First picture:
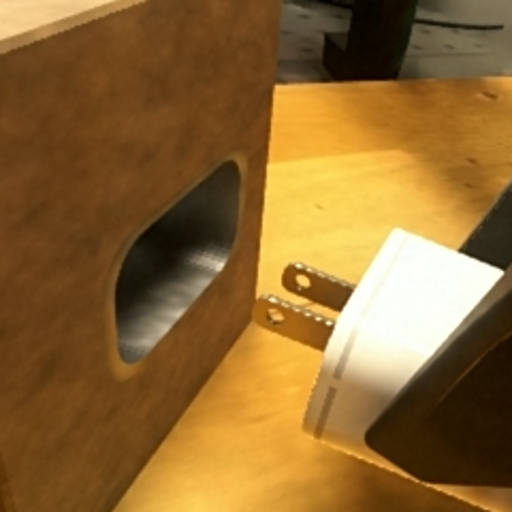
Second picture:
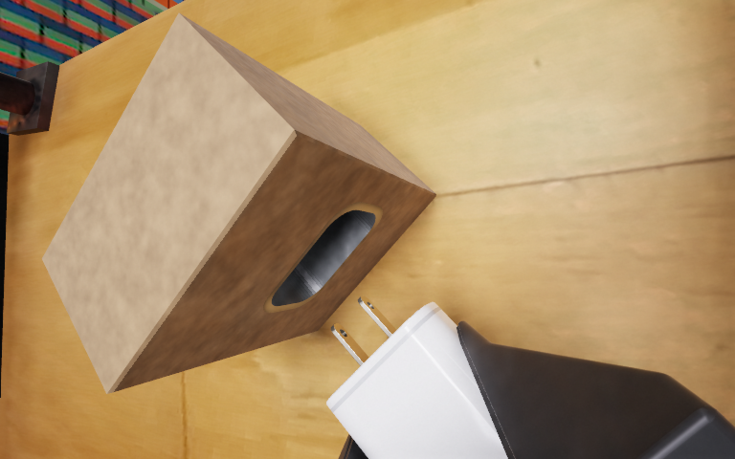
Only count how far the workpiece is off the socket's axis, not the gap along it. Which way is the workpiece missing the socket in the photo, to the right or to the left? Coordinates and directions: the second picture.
It's missing it to the left.

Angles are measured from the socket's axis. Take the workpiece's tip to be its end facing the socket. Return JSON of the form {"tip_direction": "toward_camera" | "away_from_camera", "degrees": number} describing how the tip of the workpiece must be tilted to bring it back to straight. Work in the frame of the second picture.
{"tip_direction": "away_from_camera", "degrees": 4}

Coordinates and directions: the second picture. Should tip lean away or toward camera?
away

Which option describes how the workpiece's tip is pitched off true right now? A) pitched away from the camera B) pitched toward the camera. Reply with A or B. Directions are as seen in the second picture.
B
